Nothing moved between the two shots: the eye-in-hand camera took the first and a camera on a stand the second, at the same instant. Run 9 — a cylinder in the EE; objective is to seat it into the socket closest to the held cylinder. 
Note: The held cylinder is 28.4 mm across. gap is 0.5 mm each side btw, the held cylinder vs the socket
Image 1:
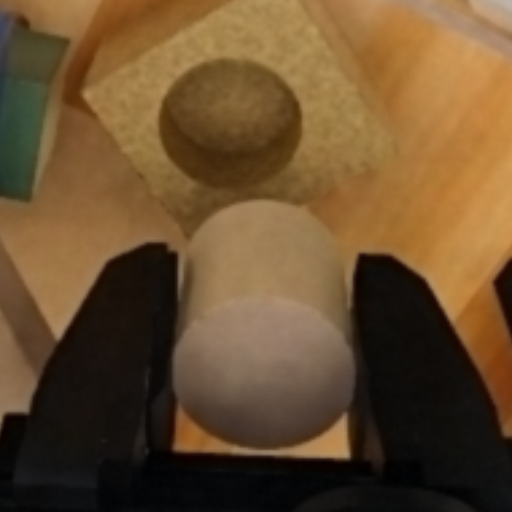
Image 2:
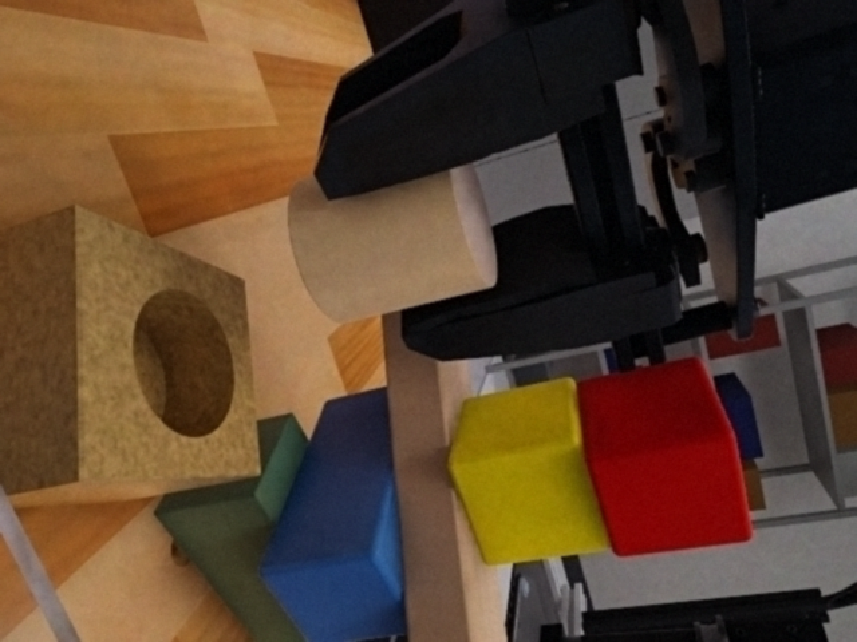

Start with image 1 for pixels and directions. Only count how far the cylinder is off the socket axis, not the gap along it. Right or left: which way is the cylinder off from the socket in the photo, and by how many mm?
Right, 7.0 mm
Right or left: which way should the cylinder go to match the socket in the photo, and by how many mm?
Left, 7.0 mm
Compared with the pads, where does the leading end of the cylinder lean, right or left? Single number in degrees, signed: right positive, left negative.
0
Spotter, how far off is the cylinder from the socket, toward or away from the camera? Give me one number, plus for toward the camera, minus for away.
-13.8 mm
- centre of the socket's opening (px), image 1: (230, 125)
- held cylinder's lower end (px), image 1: (263, 268)
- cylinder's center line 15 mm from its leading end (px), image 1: (263, 318)
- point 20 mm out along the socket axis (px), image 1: (227, 170)
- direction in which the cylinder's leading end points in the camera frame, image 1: [0.06, -0.37, 0.93]
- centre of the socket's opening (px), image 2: (188, 362)
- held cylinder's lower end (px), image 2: (325, 251)
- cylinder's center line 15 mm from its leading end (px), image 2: (398, 230)
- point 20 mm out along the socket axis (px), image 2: (277, 339)
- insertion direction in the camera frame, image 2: [-0.93, 0.23, 0.28]
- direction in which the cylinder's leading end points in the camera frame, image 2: [-0.94, 0.22, 0.28]
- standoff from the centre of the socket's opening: 31.2 mm
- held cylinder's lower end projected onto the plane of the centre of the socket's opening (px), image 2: (190, 290)
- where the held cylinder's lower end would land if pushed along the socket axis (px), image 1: (262, 186)
